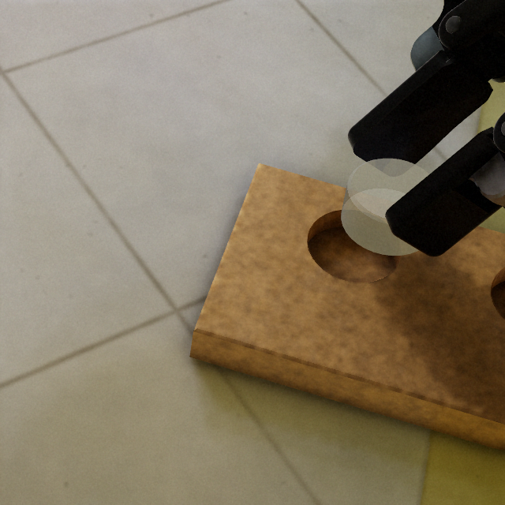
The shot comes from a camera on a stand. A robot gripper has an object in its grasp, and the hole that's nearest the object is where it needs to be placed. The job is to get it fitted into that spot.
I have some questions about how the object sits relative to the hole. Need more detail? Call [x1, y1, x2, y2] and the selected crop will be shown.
[250, 110, 490, 350]
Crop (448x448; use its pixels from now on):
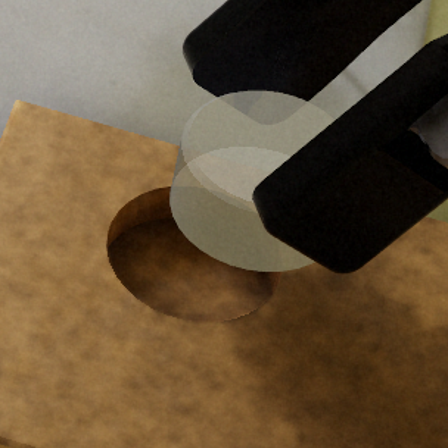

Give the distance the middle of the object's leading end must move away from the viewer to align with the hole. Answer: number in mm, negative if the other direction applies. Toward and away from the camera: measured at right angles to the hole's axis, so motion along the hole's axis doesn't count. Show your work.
Leading end at [256, 207], hole at [194, 252]
Gap along the axis ≈ 9.5 mm
Pushed straight in, it lands at [245, 247]
Its miss has a component of 18.5 px away from the viewer
Scale that way ≈ 4.77 px/mm
Offset = 18.5 / 4.77 = 3.9 mm
Answer: -3.9

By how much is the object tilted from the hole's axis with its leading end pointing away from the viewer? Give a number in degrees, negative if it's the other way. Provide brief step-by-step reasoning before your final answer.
If it were straight, the object would be seen about 43° from end-on
It's seen about 46° from end-on
Its rear end leans 46 - 43 = 3° away from the viewer, so its leading end points toward the viewer
Answer: -3

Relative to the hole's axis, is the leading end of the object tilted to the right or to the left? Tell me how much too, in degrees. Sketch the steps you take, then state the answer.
Leading end at [256, 207]
10 mm back along its center line: [268, 161]
If it were straight, that would be at [269, 164]
The difference has a component of 2.4 px to the left
At about 6.66 px/mm, that's 2.4 / 6.66 = 0.4 mm
Its rear end leans asin(0.4 / 10) = 2° that way, so its leading end points to the right
Answer: 2° right

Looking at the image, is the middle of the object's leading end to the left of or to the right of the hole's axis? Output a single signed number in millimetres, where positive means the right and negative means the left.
7.3

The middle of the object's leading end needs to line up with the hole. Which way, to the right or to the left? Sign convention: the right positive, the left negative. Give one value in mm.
-7.3
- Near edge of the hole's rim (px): [175, 317]
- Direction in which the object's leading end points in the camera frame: [-0.10, 0.68, 0.72]
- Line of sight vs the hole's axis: 42°
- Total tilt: 4°
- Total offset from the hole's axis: 8.3 mm
